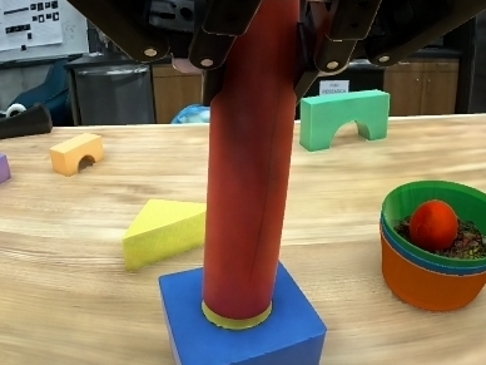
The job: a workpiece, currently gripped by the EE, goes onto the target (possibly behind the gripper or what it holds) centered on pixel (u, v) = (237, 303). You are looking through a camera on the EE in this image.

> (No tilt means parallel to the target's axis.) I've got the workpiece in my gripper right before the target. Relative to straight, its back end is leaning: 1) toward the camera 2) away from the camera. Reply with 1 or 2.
2

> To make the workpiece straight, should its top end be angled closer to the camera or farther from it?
It should be angled closer to the camera.

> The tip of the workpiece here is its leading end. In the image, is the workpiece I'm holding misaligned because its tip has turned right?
No

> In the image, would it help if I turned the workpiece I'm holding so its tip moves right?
Yes
